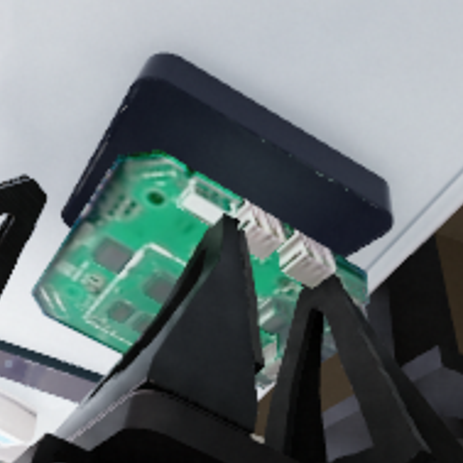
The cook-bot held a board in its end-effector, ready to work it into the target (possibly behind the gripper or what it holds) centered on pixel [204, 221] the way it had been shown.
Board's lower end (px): [187, 294]
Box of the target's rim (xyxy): [58, 70, 401, 318]
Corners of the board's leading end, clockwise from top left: [132, 133], [389, 284], [224, 402], [23, 302]
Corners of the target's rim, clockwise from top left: [144, 70], [401, 221], [243, 318], [58, 221]
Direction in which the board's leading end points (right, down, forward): [0.15, -0.50, 0.85]
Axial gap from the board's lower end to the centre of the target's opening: 30 mm
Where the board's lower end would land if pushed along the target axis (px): [204, 232]
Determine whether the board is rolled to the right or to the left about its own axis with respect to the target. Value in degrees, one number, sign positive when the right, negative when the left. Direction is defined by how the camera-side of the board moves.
1
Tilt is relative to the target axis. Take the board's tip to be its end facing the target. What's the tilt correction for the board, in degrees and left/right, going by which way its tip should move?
4° right
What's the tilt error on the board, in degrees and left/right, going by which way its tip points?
4° left
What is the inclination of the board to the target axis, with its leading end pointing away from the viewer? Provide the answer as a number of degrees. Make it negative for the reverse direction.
11
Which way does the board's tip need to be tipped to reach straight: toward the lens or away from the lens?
Toward the lens, by 11°.
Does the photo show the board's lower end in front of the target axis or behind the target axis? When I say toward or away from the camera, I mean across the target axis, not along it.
Behind
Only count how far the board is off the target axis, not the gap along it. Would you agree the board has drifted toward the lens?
No
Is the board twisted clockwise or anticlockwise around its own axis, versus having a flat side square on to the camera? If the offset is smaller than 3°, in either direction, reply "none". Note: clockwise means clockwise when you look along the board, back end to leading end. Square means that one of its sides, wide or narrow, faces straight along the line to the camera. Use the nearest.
Clockwise
